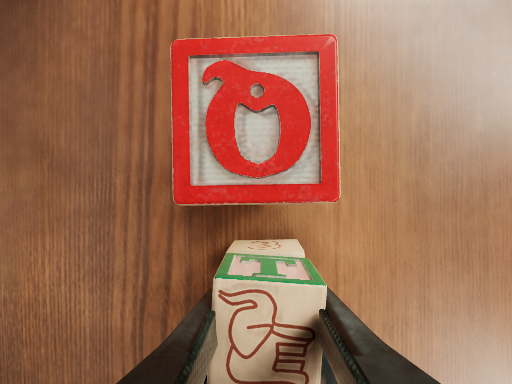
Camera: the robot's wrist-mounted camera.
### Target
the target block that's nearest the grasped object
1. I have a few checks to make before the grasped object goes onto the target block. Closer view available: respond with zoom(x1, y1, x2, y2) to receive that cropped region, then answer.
zoom(180, 204, 360, 384)
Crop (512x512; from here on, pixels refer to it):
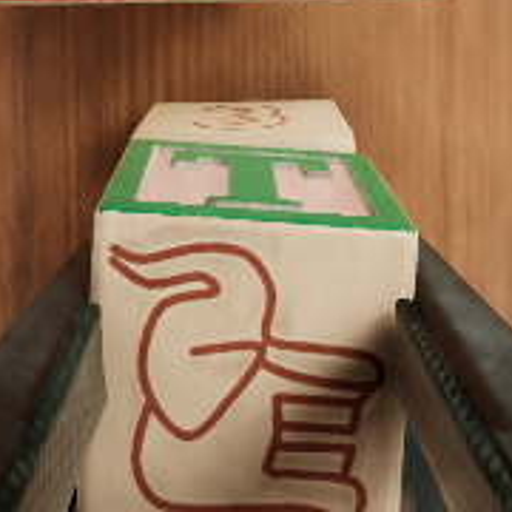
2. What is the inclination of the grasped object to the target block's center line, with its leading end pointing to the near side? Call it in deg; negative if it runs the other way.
1.0
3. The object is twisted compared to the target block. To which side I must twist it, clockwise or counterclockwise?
Counterclockwise
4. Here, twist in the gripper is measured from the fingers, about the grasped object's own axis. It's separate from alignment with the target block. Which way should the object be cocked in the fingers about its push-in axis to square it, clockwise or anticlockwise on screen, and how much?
anticlockwise, 6.1°
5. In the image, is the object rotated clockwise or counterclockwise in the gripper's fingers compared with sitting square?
clockwise
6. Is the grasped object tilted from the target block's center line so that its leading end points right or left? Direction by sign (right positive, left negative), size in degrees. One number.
-1.4
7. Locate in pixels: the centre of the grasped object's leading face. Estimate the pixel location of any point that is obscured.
(241, 264)
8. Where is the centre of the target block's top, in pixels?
(243, 249)
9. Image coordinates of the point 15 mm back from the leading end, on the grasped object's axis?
(243, 315)
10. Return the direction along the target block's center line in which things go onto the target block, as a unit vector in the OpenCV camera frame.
[0.04, 0.00, 1.00]
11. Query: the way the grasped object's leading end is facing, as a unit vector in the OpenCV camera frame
[0.01, -0.02, 1.00]
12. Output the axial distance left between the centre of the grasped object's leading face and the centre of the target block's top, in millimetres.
6.0
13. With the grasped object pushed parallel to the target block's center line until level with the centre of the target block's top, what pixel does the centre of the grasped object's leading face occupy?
(241, 248)
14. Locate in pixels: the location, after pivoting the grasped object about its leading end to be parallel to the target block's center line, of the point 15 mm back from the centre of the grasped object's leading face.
(239, 312)
